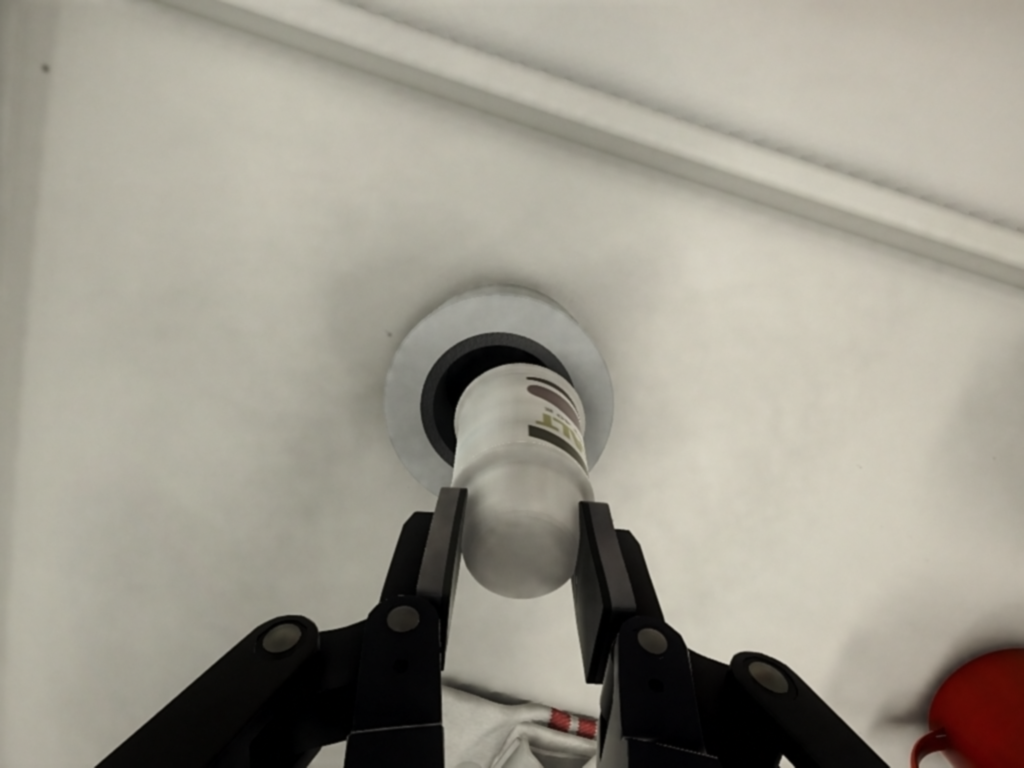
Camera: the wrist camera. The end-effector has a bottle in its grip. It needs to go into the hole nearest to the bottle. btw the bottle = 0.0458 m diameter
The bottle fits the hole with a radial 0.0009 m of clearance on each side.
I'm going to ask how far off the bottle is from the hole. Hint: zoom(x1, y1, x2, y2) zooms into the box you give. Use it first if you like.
zoom(390, 270, 710, 590)
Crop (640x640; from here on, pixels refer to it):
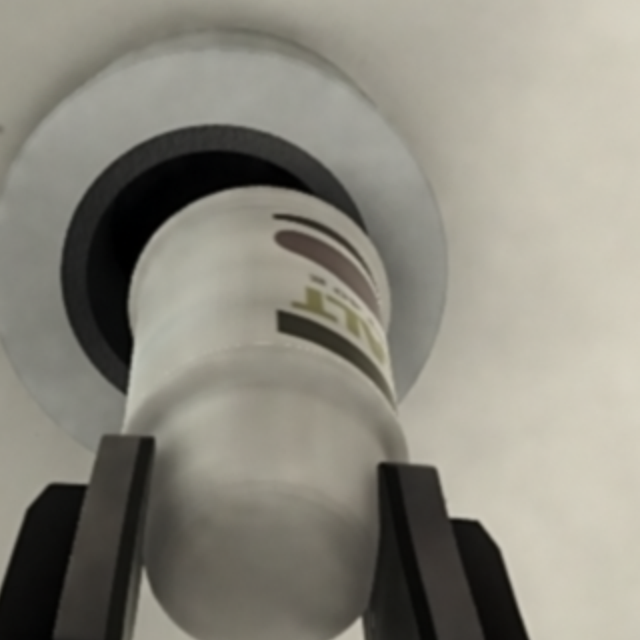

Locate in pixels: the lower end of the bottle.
(259, 305)

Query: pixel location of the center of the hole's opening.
(217, 279)

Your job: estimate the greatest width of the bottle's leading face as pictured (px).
258

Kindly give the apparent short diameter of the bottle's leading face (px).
228

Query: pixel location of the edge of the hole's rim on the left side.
(85, 276)

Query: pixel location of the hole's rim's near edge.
(220, 150)

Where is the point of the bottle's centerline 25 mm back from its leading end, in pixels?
(260, 381)

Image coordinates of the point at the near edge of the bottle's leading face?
(263, 185)

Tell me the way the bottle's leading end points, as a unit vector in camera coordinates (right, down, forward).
[0.00, -0.41, 0.91]

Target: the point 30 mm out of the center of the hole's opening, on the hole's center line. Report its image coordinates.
(211, 336)

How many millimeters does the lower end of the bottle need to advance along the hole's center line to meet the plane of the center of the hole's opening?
5 mm

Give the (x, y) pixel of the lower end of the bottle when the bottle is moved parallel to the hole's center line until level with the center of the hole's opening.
(259, 296)

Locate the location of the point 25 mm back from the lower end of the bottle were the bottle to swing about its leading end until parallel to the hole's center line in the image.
(261, 356)

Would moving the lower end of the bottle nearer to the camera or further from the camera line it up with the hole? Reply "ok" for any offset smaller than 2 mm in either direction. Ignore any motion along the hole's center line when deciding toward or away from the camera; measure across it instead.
nearer

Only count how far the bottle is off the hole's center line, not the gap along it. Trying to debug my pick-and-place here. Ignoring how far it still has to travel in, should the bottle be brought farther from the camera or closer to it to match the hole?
Closer

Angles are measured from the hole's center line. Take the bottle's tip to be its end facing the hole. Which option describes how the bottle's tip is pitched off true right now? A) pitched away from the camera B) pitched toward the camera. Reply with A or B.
B

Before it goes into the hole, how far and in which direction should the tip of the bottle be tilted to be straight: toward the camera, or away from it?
10° away from the camera

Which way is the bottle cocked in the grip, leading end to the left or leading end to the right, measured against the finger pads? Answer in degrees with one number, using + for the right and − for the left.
0
